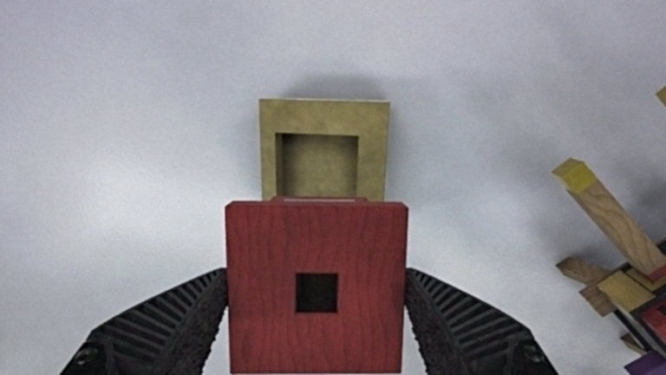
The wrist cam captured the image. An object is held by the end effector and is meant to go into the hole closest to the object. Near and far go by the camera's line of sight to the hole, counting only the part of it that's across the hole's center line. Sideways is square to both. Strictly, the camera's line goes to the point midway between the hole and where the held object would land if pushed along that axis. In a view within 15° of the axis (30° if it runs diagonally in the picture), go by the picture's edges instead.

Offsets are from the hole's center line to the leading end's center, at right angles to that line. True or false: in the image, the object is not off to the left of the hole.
True
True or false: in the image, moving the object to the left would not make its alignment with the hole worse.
True
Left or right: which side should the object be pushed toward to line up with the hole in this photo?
left
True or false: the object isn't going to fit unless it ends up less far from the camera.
True
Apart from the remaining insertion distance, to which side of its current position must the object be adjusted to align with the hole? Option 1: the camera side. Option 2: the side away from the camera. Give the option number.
1
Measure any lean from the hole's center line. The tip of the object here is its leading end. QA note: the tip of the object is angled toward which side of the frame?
Left
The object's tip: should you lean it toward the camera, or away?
toward
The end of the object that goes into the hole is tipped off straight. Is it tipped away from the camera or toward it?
away
